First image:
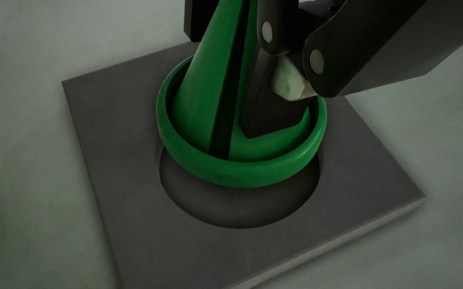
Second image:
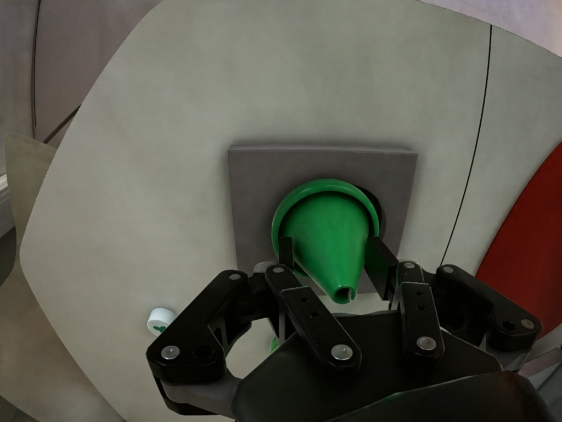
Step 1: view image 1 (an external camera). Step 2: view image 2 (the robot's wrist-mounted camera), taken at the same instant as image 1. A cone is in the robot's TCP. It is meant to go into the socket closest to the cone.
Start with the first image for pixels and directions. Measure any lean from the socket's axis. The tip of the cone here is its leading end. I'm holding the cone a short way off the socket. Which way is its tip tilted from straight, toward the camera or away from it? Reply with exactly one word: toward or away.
toward
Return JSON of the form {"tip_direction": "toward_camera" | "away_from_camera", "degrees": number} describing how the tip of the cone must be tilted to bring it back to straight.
{"tip_direction": "away_from_camera", "degrees": 3}
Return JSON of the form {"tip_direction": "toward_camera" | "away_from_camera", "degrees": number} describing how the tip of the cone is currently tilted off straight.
{"tip_direction": "toward_camera", "degrees": 3}
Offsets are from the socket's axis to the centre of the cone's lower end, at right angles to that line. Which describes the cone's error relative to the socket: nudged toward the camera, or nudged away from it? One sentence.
It's nudged away from the camera.
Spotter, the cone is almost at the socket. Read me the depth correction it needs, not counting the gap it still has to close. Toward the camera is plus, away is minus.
+12 mm
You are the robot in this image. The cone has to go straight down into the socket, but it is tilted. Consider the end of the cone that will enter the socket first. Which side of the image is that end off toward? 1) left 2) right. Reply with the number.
1
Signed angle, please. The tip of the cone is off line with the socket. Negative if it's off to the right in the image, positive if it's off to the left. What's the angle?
4°
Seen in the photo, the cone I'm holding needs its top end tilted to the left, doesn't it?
Yes
